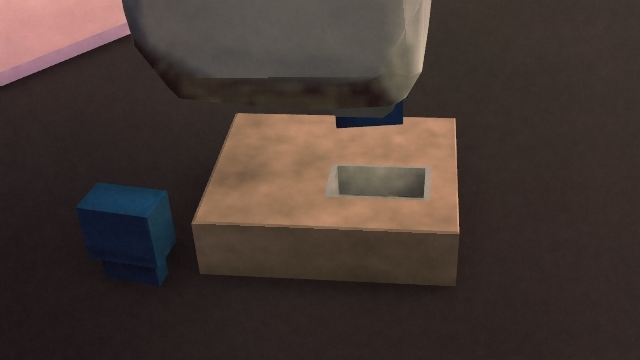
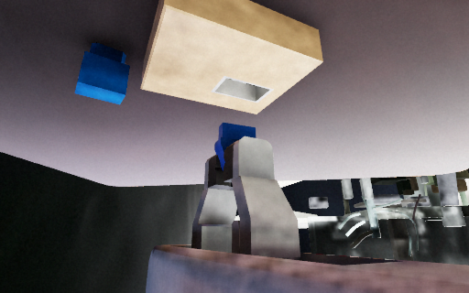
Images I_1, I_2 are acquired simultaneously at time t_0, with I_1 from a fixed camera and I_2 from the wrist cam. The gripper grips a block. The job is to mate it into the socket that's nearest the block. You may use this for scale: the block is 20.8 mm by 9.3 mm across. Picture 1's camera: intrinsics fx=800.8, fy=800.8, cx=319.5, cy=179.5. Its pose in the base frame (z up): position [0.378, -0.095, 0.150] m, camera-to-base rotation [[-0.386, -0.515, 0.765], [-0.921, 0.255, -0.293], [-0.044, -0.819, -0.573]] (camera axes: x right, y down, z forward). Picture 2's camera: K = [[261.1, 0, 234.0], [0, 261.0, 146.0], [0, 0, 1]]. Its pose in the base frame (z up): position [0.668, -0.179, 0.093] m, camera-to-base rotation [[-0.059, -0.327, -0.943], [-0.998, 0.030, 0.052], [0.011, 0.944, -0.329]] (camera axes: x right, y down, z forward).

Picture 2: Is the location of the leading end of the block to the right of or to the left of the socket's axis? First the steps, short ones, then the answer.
Leading end at [237, 127], socket at [242, 90]
Gap along the axis ≈ 21.1 mm
Pushed straight in, it lands at [236, 91]
Its miss has a component of 5.6 px left
Scale that way ≈ 1.86 px/mm
Offset = 5.6 / 1.86 = 3.0 mm
=> Left
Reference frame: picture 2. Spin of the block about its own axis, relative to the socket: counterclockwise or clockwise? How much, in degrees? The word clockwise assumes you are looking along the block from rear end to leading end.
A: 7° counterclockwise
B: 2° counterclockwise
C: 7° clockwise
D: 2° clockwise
A
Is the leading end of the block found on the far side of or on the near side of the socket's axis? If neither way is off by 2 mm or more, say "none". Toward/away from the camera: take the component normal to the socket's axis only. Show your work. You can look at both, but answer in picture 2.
Picture 2: leading end at [237, 127], socket at [242, 90]
Picture 1: leading end at [369, 120], socket at [378, 181]
Let g be the gap along the axis, d the offset away from picture 2's camera, and s the offset to the right in picture 2
s ≈ -3.0 mm
In picture 2 it looks 18.3 mm out along the axis: 0.86 g + 0.52 d + 0.01 s = 18.3
In picture 1 it looks 16.3 mm out along the axis: 0.82 g - 0.52 d + 0.24 s = 16.3
Solving: g = 21.0 mm, d = 0.5 mm
=> none
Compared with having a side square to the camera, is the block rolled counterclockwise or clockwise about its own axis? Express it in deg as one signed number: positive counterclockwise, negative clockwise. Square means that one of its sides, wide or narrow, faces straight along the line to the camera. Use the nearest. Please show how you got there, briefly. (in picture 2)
Across its leading end, its midline runs from [220, 124] to [253, 129]
Square to the camera, that would run from [219, 127] to [254, 127]
So it's rolled about 20° clockwise
=> -20
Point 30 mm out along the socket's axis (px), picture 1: [378, 87]
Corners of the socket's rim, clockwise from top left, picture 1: [336, 165], [425, 168], [424, 198], [330, 194]
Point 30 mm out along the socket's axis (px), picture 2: [243, 143]
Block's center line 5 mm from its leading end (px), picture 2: [237, 136]
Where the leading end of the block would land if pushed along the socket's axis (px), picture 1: [370, 184]
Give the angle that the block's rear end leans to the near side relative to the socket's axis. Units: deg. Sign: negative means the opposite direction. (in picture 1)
0
